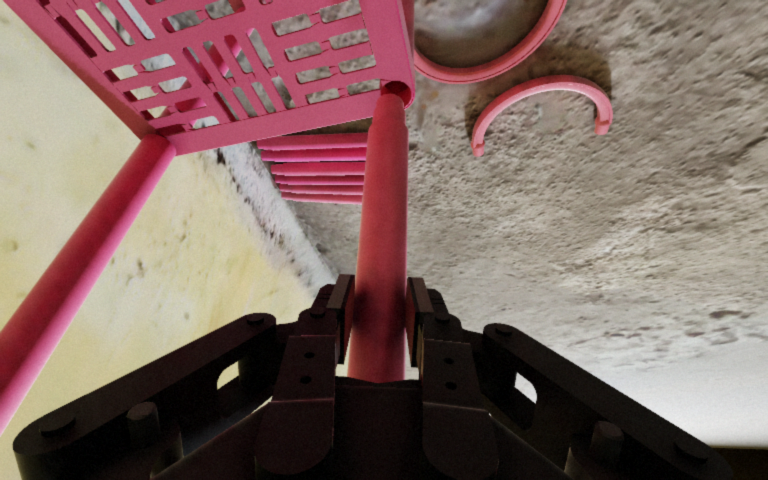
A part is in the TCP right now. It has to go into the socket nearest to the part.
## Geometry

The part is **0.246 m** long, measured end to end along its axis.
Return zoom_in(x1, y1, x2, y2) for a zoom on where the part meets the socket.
zoom_in(300, 50, 460, 210)
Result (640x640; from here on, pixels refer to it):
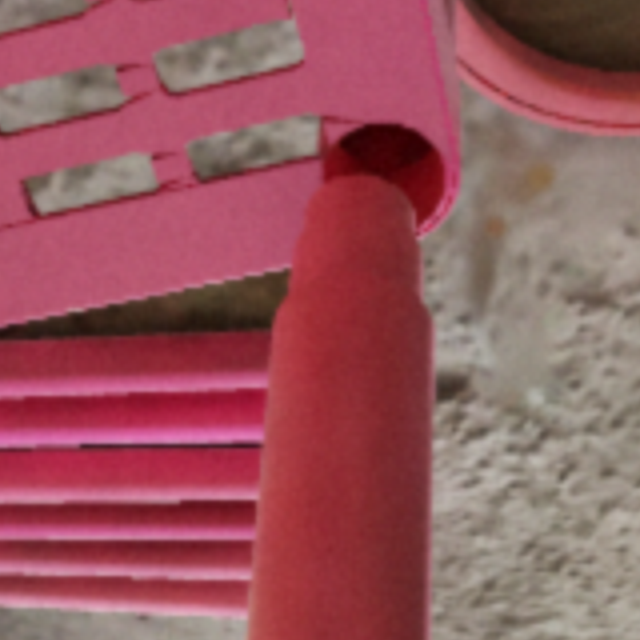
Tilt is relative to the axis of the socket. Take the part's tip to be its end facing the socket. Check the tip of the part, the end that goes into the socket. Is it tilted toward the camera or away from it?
Toward the camera
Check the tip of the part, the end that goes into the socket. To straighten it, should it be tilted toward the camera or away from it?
Away from it
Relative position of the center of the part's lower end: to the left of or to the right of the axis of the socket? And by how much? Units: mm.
3.6 mm left
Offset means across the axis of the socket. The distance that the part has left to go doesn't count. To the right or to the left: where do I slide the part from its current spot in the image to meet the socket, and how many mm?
To the right, 3.6 mm
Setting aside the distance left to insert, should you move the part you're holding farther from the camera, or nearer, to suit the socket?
Farther
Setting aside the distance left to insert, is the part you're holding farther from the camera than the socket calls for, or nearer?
Nearer
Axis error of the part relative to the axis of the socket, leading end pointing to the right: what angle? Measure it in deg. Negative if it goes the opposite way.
-1
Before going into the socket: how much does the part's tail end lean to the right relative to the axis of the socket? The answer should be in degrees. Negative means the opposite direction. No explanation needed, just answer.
1
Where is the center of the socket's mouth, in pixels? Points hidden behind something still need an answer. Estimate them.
(384, 181)
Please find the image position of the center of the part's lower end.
(359, 221)
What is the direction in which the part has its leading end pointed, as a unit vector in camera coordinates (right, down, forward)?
[0.04, -0.88, 0.47]
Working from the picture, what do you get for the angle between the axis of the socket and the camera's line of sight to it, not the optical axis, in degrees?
31
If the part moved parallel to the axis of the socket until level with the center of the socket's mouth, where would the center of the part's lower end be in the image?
(364, 153)
